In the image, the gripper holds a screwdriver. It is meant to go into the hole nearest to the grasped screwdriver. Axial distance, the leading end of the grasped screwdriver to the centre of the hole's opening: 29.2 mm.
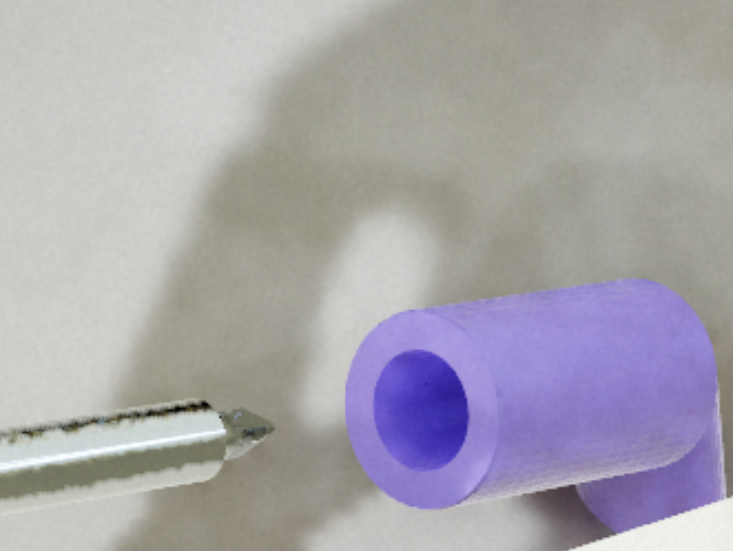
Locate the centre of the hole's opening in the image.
(420, 410)

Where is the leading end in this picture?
(272, 427)

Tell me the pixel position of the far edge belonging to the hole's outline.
(374, 418)

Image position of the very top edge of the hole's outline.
(410, 349)

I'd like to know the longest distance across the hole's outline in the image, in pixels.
123

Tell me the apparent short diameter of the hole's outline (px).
94

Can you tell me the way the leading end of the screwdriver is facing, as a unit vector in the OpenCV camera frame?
[0.71, -0.05, 0.70]

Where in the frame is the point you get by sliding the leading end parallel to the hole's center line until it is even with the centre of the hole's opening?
(429, 401)

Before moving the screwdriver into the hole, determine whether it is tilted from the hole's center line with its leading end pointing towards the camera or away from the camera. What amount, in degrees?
7° towards

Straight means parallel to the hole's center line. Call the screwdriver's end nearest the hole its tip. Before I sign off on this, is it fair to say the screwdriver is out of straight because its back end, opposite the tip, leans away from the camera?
Yes

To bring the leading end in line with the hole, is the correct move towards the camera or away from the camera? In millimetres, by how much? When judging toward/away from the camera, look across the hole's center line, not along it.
1.6 mm away

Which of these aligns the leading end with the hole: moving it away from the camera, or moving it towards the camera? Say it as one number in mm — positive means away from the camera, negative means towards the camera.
1.6
